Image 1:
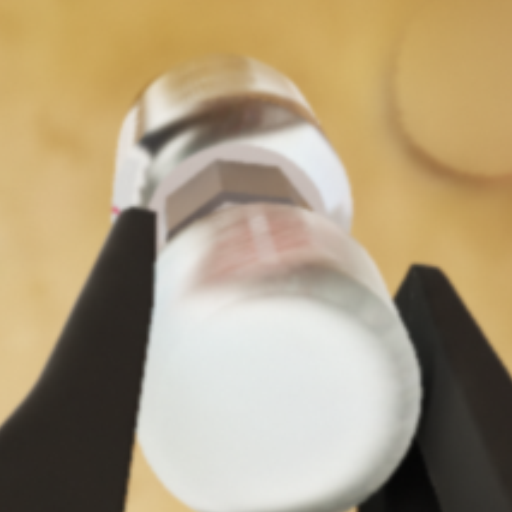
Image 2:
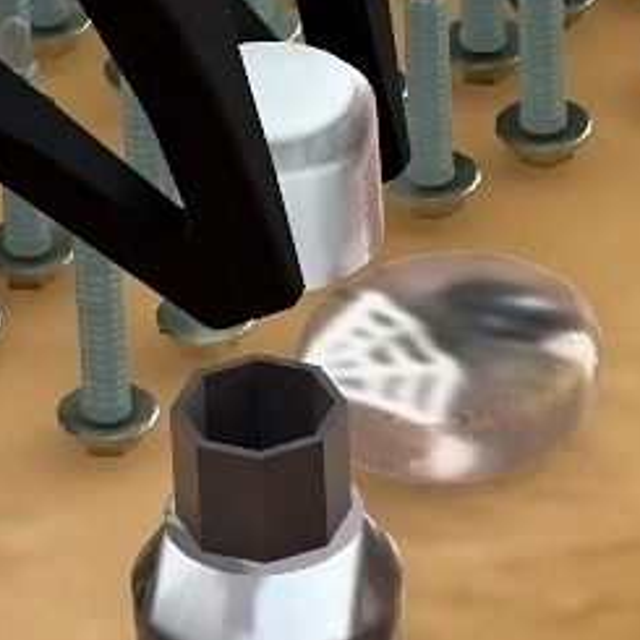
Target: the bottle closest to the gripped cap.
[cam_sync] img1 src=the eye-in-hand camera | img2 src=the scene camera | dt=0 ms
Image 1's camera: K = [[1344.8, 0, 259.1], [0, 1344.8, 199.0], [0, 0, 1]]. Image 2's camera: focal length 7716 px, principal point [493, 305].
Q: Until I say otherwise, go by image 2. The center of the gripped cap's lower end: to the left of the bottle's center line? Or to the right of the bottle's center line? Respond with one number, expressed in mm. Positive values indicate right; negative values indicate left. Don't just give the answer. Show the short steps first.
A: Leading end at [272, 232], bottle at [258, 405]
Gap along the axis ≈ 26.2 mm
Pushed straight on, it lands at [281, 406]
Its miss has a component of 22.4 px right
Scale that way ≈ 8.15 px/mm
Offset = 22.4 / 8.15 = 2.7 mm
=> +2.7
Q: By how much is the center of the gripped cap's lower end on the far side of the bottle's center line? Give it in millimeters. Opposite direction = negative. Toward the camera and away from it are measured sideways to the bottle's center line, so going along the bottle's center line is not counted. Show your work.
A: Image 2: leading end at [272, 232], bottle at [258, 405]
Image 1: leading end at [260, 328], bottle at [245, 274]
Let g be the gap along the axis, d the offset away from image 2's camera, and s the offset to the right in image 2
s ≈ 2.8 mm
In image 2 it looks 20.8 mm out along the axis: 0.81 g + 0.59 d = 20.8
In image 1 it looks 0.4 mm across the axis (right is positive): -1.0 d - 0.07 s = 0.4
Solving: g = 26.1 mm, d = -0.6 mm
=> -0.6
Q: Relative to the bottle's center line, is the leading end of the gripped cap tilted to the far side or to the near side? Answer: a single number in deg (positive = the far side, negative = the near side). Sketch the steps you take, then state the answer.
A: If it were straight, the gripped cap would be seen about 55° from end-on
It's seen about 55° from end-on
Its rear end leans 55 - 55 = 0°
=> 0
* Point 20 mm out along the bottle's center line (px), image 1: [257, 332]
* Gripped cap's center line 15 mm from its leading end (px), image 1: [274, 385]
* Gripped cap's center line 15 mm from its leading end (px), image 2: [268, 130]
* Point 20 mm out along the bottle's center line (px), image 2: [252, 272]
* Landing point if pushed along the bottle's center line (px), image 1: [243, 252]
